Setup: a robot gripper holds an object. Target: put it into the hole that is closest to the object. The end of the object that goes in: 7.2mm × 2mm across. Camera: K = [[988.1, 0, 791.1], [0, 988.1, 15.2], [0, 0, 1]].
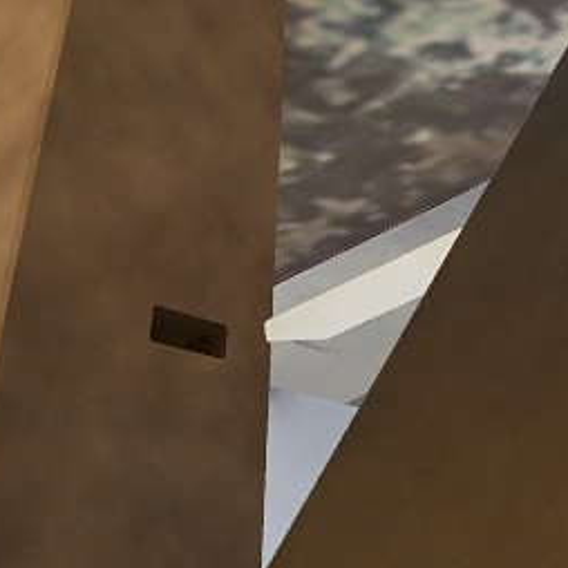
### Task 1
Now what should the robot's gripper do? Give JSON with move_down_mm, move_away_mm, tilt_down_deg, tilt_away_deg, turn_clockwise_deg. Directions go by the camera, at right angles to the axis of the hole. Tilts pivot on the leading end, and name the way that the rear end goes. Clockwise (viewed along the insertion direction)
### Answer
{"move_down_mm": -4.3, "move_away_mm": 0.3, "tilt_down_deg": 0, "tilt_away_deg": 9, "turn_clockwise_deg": 12}
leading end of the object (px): [296, 330]
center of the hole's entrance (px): [190, 332]
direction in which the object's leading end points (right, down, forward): [-0.86, 0.43, 0.29]
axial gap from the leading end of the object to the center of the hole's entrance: 11.3 mm
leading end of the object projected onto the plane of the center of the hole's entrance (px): [204, 373]
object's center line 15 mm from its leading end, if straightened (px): [423, 272]
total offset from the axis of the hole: 4.3 mm
